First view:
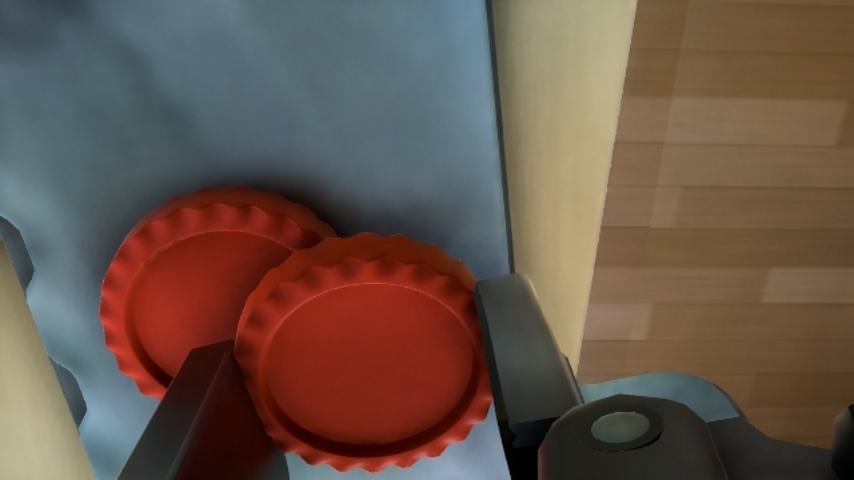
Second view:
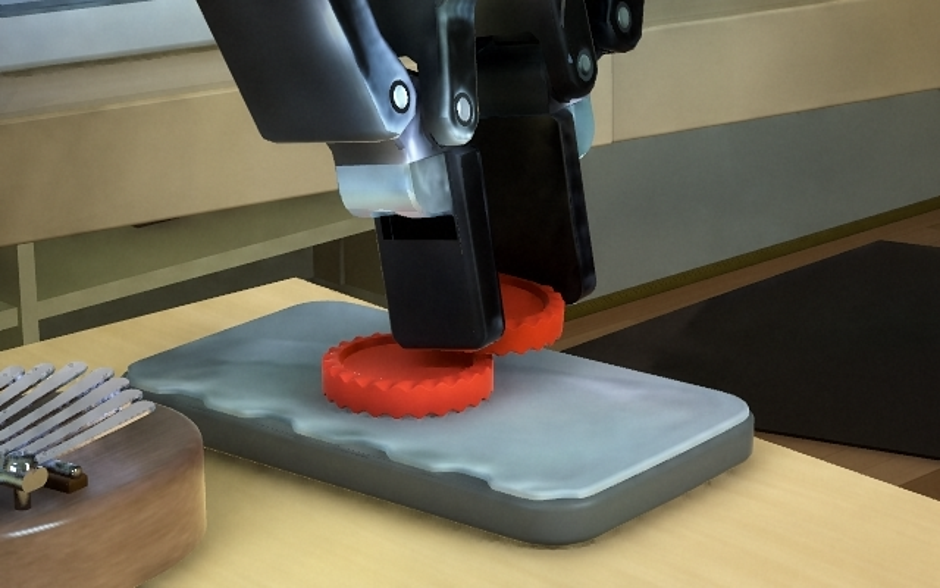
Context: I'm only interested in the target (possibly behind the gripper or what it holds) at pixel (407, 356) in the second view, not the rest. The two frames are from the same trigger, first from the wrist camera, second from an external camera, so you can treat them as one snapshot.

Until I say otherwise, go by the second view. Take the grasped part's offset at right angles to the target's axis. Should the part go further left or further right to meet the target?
left

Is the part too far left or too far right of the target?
right

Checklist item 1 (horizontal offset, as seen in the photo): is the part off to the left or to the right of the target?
Right

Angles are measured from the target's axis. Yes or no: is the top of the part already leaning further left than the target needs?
no

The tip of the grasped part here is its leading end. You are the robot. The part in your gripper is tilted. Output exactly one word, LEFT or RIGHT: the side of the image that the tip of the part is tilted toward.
LEFT

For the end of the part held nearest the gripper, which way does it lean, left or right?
right

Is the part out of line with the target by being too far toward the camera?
No

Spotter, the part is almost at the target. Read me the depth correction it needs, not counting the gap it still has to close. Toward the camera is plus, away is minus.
+10 mm

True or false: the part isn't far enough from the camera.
False

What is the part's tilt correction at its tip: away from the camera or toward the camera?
The tip needs 2° toward the camera.

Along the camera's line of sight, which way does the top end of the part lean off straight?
Toward the camera

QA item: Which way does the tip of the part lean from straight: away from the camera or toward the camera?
The tip leans 2° away from the camera.
